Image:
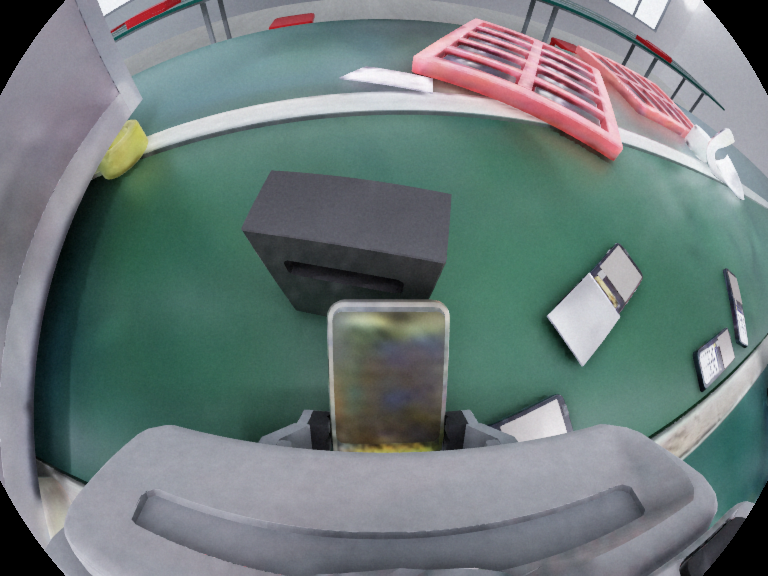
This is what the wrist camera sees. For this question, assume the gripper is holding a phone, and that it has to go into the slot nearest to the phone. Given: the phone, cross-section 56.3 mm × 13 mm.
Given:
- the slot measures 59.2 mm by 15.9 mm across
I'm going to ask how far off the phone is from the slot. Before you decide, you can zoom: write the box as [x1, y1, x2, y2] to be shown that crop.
[170, 160, 560, 550]
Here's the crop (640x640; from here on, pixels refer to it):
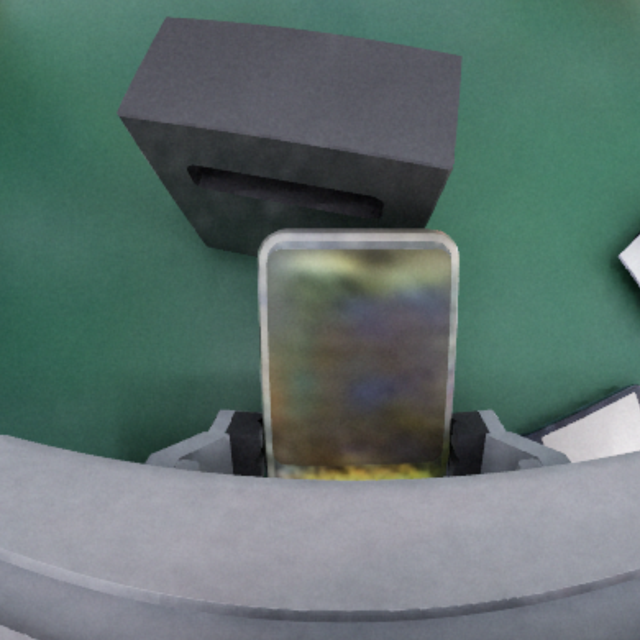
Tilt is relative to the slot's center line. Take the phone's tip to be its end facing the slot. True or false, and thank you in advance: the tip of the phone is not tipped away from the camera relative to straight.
True
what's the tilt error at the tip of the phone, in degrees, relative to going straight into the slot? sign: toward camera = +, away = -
+23°
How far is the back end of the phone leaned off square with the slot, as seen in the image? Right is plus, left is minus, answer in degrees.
13°
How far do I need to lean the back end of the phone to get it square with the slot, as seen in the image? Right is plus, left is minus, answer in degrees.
-13°
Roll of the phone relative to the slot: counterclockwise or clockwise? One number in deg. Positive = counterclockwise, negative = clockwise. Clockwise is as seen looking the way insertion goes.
-3
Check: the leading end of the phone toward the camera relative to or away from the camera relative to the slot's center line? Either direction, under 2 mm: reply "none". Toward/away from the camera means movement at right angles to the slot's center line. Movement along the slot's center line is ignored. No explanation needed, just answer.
Toward
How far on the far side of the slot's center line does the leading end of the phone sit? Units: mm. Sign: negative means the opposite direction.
-4
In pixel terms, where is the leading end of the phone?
(358, 229)
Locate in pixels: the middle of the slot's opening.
(282, 192)
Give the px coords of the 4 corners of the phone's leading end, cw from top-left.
(268, 229), (273, 227), (440, 228), (450, 230)
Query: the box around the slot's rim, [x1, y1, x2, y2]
[183, 163, 385, 220]
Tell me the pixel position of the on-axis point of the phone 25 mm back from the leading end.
(358, 316)
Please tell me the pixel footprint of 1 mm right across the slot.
3.4
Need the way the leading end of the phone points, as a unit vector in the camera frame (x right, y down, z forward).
[0.00, -1.00, -0.01]
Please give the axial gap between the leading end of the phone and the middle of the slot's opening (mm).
7 mm
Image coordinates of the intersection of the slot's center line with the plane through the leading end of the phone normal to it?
(276, 215)
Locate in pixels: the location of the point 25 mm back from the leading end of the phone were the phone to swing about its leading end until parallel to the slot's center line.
(342, 315)
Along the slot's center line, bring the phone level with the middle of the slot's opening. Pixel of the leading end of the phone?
(363, 205)
